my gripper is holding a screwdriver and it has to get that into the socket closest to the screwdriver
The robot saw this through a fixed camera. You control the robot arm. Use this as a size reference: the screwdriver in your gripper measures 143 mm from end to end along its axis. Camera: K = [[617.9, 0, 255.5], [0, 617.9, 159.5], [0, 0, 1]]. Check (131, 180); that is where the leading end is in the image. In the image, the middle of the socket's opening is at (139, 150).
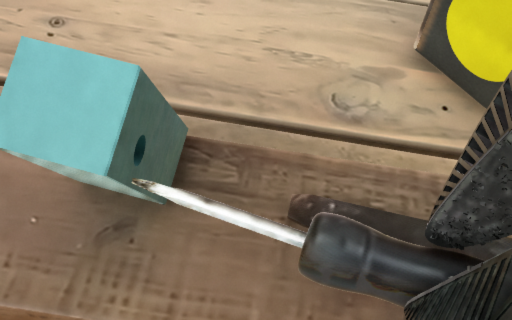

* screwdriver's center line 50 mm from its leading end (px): (297, 238)
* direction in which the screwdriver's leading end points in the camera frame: [-0.93, -0.31, 0.18]
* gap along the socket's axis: 0.8 mm
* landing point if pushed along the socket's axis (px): (129, 179)
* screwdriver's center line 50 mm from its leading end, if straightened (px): (301, 226)

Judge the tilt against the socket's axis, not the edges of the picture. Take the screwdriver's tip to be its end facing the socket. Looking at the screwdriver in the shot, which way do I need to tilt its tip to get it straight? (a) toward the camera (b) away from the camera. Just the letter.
a

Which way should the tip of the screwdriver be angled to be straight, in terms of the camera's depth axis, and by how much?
Toward the camera, 4°

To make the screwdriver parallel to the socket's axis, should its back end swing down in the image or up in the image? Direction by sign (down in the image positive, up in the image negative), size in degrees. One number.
-4

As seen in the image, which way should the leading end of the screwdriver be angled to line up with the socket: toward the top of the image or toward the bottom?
bottom

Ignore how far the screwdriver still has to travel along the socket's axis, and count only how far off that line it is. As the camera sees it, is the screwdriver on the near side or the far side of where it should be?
the near side

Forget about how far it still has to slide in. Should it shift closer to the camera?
No
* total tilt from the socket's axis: 5 degrees
